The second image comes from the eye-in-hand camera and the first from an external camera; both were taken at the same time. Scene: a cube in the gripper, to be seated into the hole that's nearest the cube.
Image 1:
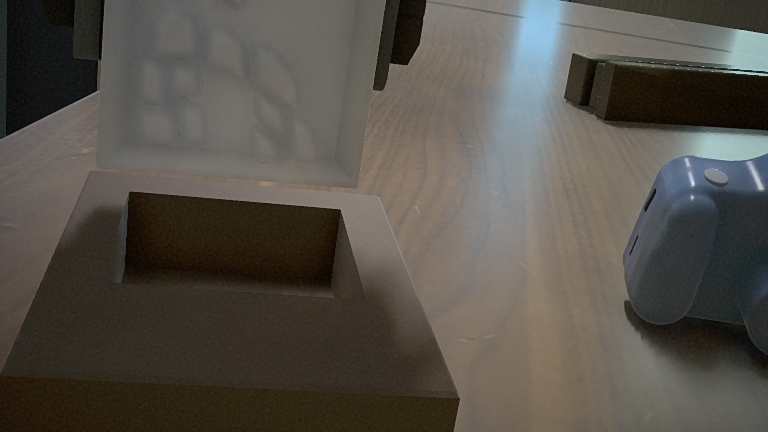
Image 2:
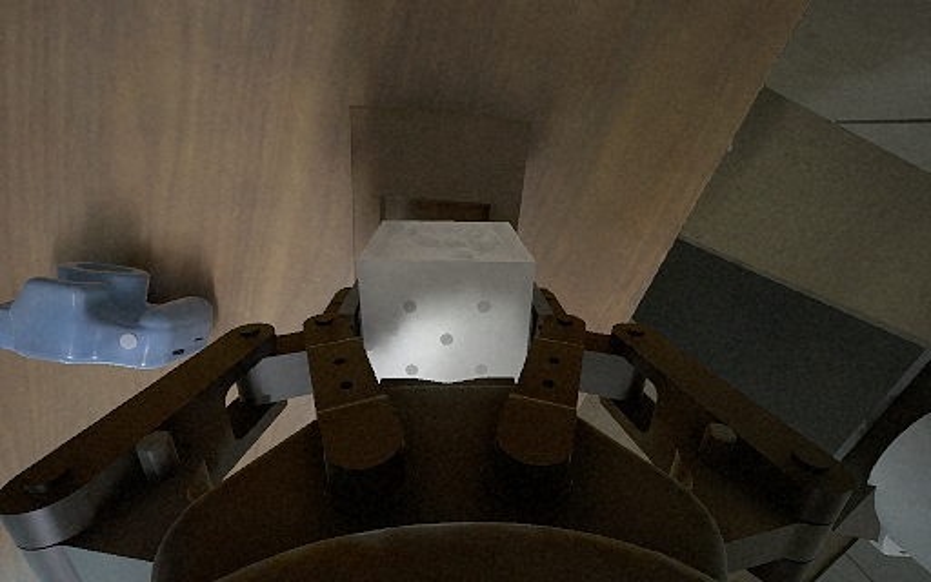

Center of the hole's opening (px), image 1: [237, 240]
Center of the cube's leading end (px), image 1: [224, 142]
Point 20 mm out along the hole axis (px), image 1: [245, 159]
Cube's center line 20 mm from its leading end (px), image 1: [233, 56]
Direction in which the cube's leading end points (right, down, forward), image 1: [-0.15, 0.93, 0.33]
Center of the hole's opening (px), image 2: [435, 255]
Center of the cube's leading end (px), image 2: [445, 280]
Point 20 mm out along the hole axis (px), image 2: [435, 269]
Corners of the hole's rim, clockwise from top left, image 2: [379, 195], [496, 203], [485, 309], [379, 303]
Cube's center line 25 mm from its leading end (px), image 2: [446, 303]
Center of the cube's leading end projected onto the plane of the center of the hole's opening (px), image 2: [445, 264]
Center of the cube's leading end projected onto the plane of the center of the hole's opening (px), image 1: [216, 232]
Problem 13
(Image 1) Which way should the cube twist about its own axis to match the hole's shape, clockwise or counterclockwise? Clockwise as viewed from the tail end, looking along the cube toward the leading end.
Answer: Clockwise
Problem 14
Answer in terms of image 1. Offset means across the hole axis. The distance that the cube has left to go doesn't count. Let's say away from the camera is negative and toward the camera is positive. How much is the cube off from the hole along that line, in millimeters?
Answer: -4.2 mm
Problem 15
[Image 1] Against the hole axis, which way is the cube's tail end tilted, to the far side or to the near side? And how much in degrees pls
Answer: 1° to the far side
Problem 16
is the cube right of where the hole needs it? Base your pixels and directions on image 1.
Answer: no
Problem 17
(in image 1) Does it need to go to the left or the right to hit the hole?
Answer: right
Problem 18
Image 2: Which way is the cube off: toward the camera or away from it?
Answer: Away from the camera, 4.6 mm.
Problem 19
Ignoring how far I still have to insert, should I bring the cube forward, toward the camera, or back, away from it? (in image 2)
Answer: I should bring it forward.
